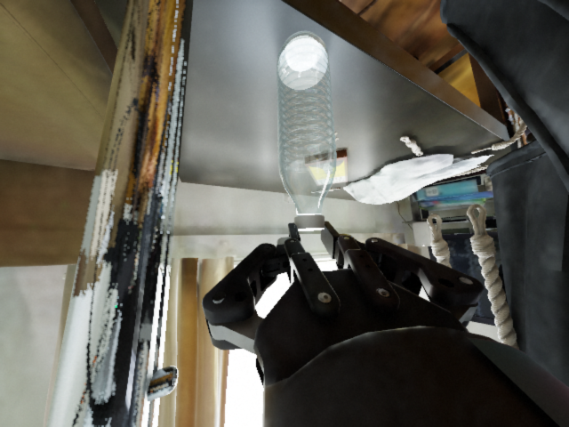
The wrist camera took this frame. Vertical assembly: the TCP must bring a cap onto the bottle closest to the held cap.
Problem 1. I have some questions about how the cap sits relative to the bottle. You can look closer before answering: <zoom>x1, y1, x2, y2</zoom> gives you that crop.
<zoom>260, 150, 360, 250</zoom>
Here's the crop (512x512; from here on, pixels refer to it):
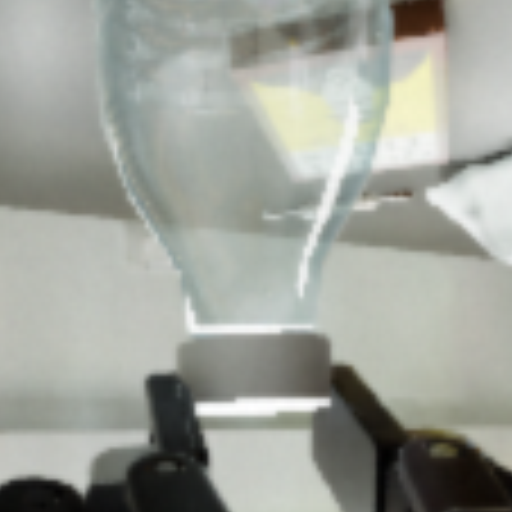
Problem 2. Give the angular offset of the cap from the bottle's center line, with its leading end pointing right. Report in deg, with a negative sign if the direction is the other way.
0
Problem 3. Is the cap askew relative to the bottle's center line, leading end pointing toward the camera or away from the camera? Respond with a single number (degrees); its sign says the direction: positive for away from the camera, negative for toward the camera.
1
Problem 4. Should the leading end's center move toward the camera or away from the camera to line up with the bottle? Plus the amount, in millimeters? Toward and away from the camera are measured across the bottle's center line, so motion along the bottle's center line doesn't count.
Can't tell exactly from this view: somewhere between 2.0 mm toward and 22.0 mm away. I'd look again from closer, or from another side.
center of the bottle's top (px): (252, 331)
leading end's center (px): (251, 345)
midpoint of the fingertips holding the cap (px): (247, 411)
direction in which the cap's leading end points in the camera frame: [-0.03, -0.98, 0.18]
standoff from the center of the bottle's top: 2.8 mm
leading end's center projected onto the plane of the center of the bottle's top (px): (251, 330)
